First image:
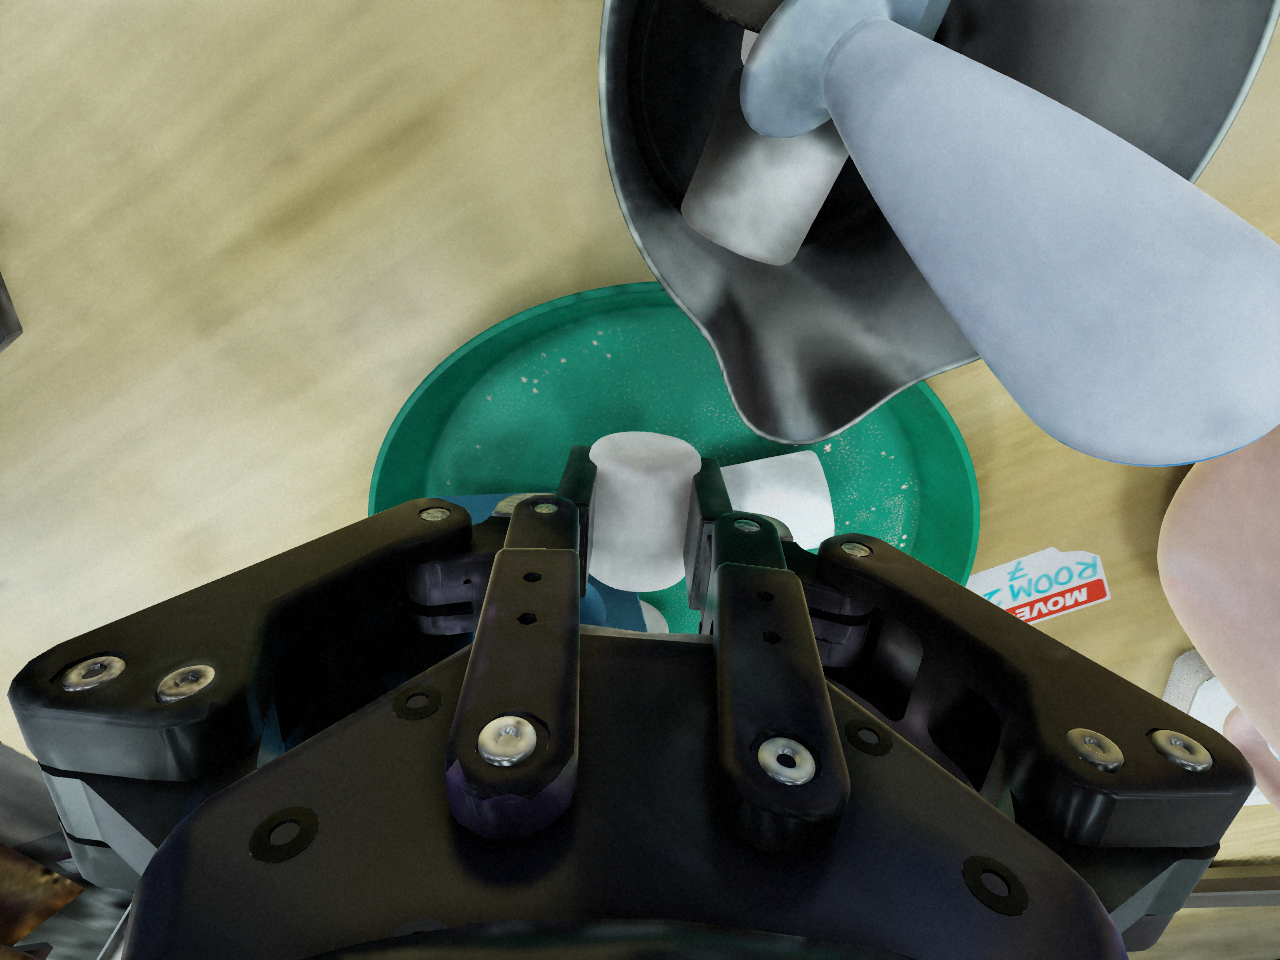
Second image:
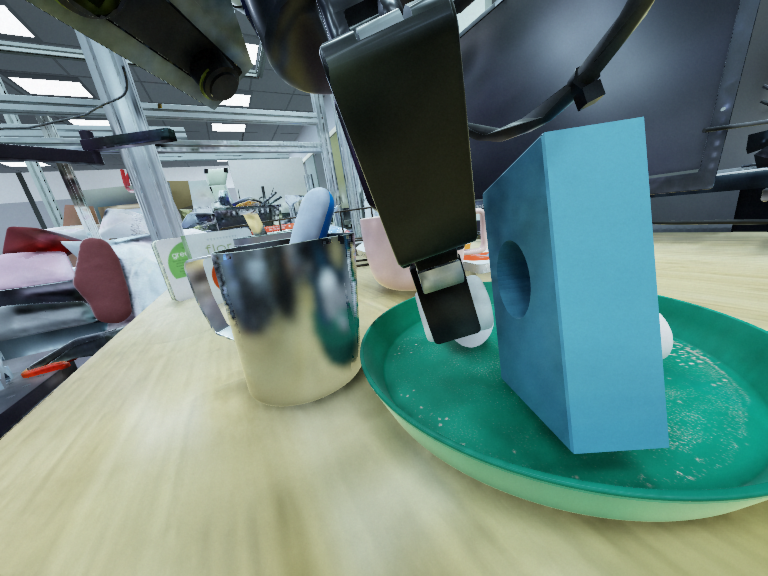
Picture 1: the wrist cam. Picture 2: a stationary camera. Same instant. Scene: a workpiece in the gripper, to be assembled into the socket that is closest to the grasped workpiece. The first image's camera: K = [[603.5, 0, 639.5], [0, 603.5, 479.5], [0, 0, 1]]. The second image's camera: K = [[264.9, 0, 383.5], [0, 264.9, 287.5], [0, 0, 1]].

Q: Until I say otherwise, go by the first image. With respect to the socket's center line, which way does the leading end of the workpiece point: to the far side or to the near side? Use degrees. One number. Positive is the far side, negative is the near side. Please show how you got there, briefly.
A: Leading end at (635, 564)
30 mm back along its center line: (645, 458)
If it were straight, that would be at (645, 467)
The difference has a component of 11.3 px to the far side
At about 2.32 px/mm, that's 11.3 / 2.32 = 4.9 mm
Its back end leans asin(4.9 / 30) = 9° that way, so its leading end points to the near side
Answer: -9
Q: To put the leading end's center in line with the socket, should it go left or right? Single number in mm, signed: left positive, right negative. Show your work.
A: Leading end at (635, 564), socket at (541, 613)
Gap along the axis ≈ 4.3 mm
Pushed straight in, it lands at (634, 576)
Its miss has a component of 91.2 px right
Scale that way ≈ 3.96 px/mm
Offset = 91.2 / 3.96 = 23.0 mm
Answer: 23.0
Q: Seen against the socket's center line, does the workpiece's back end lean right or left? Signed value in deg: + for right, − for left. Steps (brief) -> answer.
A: Leading end at (635, 564)
30 mm back along its center line: (645, 458)
If it were straight, that would be at (645, 467)
The difference has a component of 1.1 px right
At about 4.23 px/mm, that's 1.1 / 4.23 = 0.3 mm
Its back end leans asin(0.3 / 30) = 1° that way, so its leading end points left
Answer: 1
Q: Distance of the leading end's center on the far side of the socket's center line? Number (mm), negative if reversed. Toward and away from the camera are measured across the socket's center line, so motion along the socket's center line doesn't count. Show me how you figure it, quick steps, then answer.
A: The first image: leading end at (635, 564), socket at (541, 613)
The second image: leading end at (484, 300), socket at (511, 279)
Let g be the gap along the axis, d the offset away from the first image's camera, and s the offset to the right in the first image
s ≈ 23.0 mm
In the first image it looks 11.4 mm out along the axis: 0.68 g + 0.73 d - 0.08 s = 11.4
In the second image it looks 8.7 mm across the axis (down is positive): 0.97 d - 0.23 s = 8.7
Solving: g = 4.0 mm, d = 14.4 mm
Answer: 14.4
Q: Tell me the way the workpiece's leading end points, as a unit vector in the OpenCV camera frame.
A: [-0.08, 0.90, 0.42]
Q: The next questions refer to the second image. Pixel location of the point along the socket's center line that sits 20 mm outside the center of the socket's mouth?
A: (461, 285)
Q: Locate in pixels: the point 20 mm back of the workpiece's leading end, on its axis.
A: (444, 310)
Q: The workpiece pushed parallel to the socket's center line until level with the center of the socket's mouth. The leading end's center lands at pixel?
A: (493, 299)
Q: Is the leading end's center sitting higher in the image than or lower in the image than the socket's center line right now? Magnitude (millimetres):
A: 7.8 mm lower
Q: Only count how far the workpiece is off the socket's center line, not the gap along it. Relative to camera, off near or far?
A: Far
